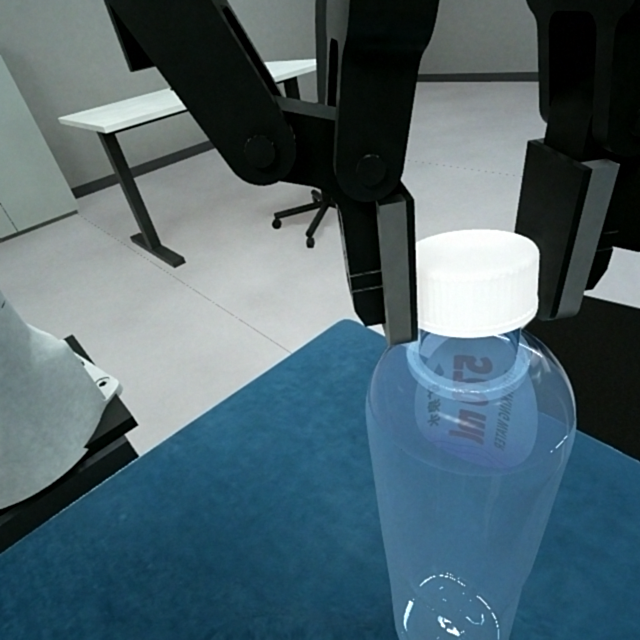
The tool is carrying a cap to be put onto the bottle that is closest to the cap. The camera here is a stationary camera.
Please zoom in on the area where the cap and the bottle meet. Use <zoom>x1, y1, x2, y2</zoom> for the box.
<zoom>370, 210, 640, 480</zoom>
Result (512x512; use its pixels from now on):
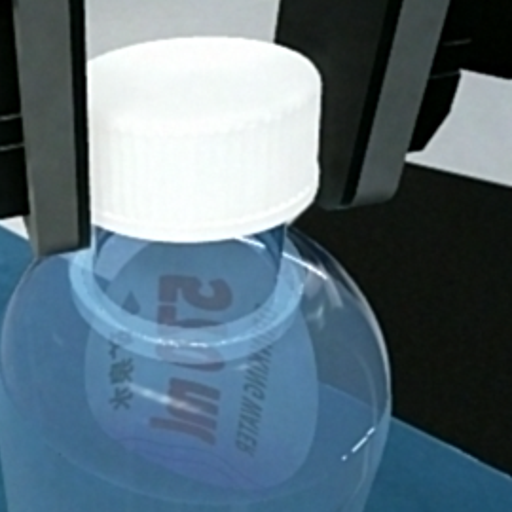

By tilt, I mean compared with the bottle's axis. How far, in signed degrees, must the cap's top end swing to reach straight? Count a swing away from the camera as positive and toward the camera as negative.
-8°

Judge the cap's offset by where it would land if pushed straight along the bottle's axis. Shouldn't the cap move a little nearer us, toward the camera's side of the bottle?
Yes

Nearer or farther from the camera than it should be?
farther

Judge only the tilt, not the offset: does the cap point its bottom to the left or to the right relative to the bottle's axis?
right
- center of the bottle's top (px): (182, 261)
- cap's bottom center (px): (184, 180)
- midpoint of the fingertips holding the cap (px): (185, 151)
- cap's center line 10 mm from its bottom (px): (183, 111)
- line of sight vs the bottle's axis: 49°
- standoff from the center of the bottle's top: 12.8 mm
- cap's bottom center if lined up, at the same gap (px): (187, 189)
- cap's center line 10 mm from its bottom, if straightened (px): (188, 116)
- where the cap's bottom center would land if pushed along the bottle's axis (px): (179, 251)
